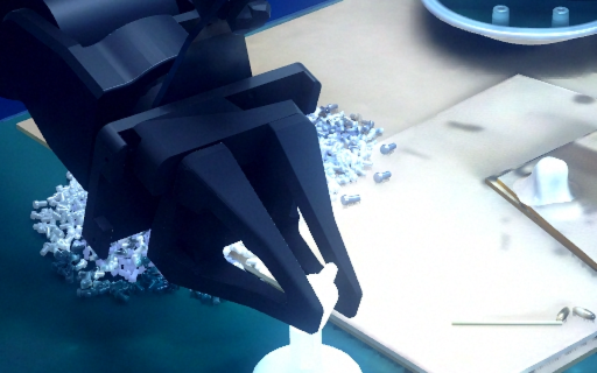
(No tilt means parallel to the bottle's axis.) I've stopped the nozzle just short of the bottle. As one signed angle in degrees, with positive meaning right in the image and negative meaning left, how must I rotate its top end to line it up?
-18.9°
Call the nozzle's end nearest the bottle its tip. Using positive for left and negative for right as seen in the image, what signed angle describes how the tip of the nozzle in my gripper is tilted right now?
18.9°
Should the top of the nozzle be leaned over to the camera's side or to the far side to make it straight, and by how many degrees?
To the far side, 24.7 degrees.
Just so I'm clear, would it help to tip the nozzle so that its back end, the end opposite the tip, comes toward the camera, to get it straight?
No
